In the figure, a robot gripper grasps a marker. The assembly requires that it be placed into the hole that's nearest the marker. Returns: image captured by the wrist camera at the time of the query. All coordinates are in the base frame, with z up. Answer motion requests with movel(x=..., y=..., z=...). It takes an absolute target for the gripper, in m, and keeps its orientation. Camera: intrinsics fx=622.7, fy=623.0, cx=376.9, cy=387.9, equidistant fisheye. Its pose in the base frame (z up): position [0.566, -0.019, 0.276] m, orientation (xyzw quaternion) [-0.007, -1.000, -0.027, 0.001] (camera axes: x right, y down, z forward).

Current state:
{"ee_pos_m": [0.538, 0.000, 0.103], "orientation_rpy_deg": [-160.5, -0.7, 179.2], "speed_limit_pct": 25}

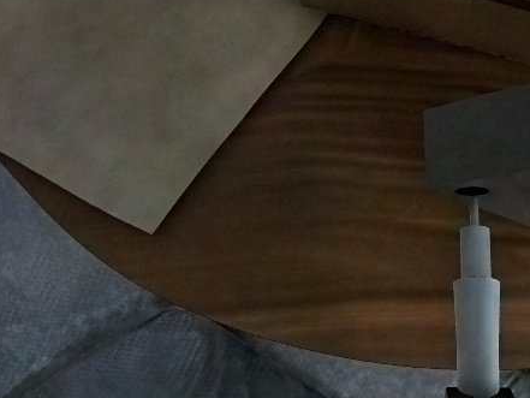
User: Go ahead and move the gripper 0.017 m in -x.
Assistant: movel(x=0.521, y=0.000, z=0.103)
